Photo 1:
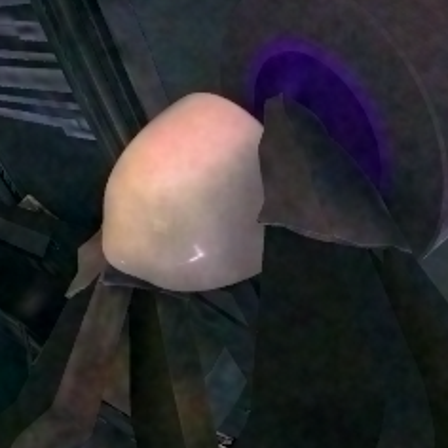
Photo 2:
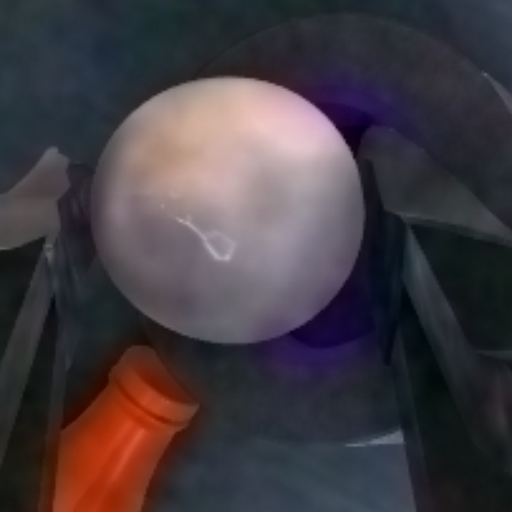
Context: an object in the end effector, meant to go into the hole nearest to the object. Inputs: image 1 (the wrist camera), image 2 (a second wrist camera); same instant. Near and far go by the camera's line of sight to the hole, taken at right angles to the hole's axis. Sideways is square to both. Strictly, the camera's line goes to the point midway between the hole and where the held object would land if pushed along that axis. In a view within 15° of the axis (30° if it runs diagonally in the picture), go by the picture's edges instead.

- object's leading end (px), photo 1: (234, 177)
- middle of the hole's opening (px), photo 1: (310, 138)
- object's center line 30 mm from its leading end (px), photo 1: (115, 251)
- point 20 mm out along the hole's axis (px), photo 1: (235, 175)
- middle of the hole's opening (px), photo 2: (312, 223)
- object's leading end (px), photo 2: (237, 211)
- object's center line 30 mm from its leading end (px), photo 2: (163, 193)
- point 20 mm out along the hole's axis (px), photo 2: (261, 203)
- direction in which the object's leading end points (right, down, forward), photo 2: [0.31, 0.06, 0.95]
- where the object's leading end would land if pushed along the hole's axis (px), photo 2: (286, 228)
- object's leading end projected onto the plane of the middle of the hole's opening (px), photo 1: (300, 144)
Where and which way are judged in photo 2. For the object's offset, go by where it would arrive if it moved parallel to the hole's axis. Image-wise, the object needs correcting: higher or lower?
Higher
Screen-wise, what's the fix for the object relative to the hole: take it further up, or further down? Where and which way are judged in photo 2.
Take it further up on the screen.
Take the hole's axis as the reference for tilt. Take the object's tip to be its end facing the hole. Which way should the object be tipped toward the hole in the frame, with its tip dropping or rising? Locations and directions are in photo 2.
dropping
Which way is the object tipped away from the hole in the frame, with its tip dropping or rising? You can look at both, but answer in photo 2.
rising
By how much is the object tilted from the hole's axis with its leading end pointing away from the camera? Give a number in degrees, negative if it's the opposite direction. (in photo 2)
9
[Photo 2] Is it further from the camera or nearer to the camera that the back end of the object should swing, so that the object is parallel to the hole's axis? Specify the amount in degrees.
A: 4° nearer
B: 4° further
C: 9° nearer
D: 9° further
D
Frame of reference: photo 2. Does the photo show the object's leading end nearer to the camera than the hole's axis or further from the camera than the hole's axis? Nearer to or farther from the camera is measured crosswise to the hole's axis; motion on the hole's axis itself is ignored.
further
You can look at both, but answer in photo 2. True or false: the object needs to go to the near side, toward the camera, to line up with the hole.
True
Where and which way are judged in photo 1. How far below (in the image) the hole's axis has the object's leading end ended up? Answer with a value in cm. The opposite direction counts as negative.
0.01
